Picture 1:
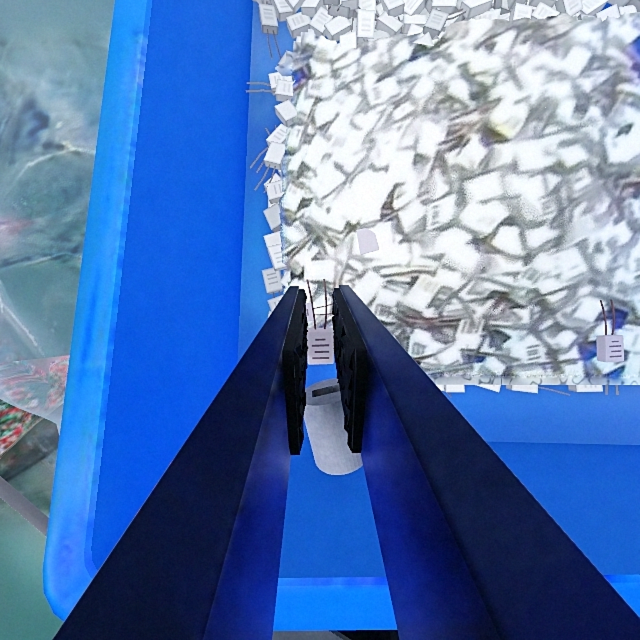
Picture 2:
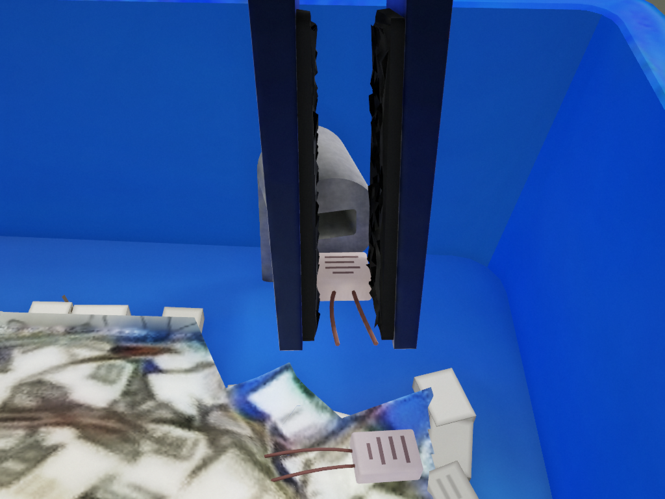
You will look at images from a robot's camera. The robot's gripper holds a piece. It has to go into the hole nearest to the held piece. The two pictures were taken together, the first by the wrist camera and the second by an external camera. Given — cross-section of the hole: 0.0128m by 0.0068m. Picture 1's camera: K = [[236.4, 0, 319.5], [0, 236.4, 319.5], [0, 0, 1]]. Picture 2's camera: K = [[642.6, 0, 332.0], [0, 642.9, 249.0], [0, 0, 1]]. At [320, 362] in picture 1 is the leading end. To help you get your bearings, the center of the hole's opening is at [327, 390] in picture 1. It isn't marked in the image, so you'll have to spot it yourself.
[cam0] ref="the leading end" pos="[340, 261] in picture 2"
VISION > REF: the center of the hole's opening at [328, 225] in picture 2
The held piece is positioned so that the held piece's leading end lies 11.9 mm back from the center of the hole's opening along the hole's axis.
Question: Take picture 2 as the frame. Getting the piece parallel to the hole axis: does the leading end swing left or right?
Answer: Left
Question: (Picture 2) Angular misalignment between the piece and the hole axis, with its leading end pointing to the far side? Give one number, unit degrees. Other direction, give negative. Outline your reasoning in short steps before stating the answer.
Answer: If it were straight, the piece would be seen about 38° from end-on
It's seen about 22° from end-on
Its tail end leans 38 - 22 = 16° to the near side, so its leading end points to the far side
Final answer: 16
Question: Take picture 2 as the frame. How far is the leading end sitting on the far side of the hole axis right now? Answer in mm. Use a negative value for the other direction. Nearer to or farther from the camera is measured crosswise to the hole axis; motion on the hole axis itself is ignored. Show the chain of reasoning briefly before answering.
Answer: Picture 2: leading end at [340, 261], hole at [328, 225]
Picture 1: leading end at [320, 362], hole at [327, 390]
Let g be the gap along the axis, d the offset away from picture 2's camera, and s the offset to the right in picture 2
s ≈ -0.7 mm
In picture 2 it looks 8.0 mm out along the axis: 0.56 g + 0.83 d = 8.0
In picture 1 it looks 11.5 mm out along the axis: 0.92 g + 0.39 d - 0.12 s = 11.5
Solving: g = 11.7 mm, d = 1.8 mm
Final answer: 1.8
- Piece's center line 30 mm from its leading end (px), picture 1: [319, 290]
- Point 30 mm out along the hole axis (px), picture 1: [310, 320]
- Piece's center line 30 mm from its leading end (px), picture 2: [347, 329]
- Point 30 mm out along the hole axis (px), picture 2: [365, 309]
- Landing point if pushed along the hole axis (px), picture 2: [328, 231]
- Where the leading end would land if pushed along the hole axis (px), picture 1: [327, 388]
